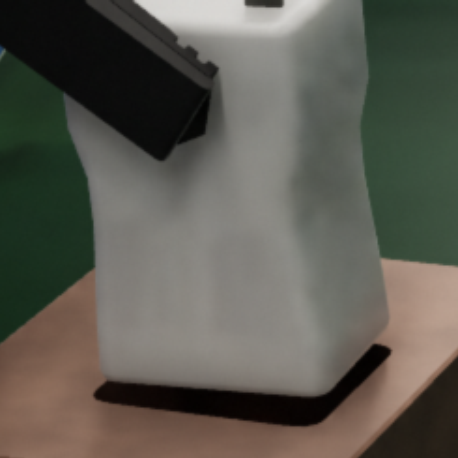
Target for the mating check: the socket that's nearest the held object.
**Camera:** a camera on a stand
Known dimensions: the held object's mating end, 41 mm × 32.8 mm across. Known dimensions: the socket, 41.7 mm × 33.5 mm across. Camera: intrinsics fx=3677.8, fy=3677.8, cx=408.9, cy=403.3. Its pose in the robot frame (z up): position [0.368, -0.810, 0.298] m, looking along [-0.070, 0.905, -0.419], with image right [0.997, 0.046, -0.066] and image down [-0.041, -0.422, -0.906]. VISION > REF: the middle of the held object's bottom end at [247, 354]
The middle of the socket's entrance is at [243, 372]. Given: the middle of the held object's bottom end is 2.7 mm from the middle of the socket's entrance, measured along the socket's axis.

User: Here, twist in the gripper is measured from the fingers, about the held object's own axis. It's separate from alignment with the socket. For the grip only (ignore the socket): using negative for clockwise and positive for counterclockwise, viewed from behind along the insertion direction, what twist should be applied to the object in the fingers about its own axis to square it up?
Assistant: -2°
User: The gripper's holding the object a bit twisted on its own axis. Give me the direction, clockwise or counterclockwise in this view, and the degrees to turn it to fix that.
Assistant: Clockwise, 2°
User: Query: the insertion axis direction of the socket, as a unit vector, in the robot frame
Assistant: [0.00, 0.00, -1.00]
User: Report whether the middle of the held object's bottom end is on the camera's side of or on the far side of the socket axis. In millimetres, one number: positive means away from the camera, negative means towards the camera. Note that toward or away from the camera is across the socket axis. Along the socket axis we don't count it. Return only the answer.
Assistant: 1.4
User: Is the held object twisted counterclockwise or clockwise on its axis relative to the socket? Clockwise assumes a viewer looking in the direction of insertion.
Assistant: counterclockwise
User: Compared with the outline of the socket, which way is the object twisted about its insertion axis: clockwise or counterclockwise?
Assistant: It's twisted counterclockwise.
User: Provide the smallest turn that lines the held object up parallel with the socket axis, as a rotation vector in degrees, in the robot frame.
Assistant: [1, 1, 0]
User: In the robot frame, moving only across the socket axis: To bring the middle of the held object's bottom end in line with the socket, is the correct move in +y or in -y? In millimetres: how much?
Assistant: -y, 1.5 mm
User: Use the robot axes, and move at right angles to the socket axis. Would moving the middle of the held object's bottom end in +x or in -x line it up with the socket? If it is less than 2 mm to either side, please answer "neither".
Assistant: neither
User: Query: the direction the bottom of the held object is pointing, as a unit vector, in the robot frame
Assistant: [0.02, -0.01, -1.00]
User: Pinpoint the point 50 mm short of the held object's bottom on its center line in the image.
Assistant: [215, 67]
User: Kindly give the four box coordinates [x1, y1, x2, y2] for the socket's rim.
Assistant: [84, 320, 399, 429]
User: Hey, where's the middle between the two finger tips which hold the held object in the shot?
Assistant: [241, 73]
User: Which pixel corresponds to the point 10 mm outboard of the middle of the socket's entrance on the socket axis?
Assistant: [238, 317]
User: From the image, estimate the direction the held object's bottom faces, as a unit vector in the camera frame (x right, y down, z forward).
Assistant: [0.08, 0.91, 0.41]
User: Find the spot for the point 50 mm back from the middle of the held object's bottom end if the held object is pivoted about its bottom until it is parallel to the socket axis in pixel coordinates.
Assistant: [220, 68]
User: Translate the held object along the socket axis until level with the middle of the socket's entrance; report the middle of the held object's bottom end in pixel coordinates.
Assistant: [248, 368]
